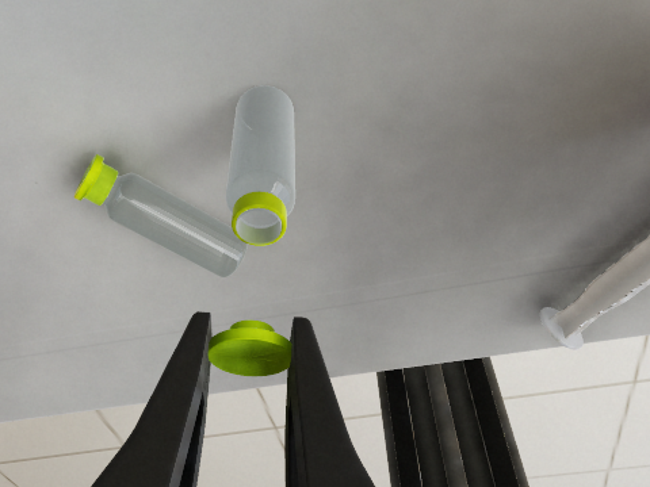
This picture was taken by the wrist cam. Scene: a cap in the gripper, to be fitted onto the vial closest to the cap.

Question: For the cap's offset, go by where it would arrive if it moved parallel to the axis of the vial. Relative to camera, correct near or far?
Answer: Far
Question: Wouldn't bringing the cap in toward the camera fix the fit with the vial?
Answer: No
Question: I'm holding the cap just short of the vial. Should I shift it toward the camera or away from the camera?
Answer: I should shift it away from the camera.
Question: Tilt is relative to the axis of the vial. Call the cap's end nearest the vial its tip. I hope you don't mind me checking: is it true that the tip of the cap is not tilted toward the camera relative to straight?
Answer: No
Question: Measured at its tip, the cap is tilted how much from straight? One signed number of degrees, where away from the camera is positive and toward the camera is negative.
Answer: -11°
